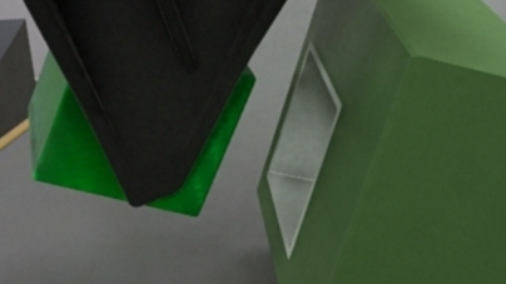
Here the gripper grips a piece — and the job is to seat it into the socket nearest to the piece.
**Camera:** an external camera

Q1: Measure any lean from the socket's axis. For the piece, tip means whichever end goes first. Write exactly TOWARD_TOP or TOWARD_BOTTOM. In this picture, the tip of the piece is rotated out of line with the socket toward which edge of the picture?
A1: TOWARD_BOTTOM
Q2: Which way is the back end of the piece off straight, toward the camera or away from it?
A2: Toward the camera, by 9°.
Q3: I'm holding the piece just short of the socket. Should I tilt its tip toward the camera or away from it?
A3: Toward the camera.
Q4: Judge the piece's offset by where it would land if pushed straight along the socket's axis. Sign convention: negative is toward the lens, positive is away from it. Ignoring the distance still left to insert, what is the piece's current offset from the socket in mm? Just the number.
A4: 3
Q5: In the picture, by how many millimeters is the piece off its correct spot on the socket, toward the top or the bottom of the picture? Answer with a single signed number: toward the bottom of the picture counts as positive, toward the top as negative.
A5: -2 mm
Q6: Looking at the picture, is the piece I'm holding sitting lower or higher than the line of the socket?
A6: higher
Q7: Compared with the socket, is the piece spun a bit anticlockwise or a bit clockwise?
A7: anticlockwise
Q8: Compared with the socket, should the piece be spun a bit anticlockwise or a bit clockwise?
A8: clockwise
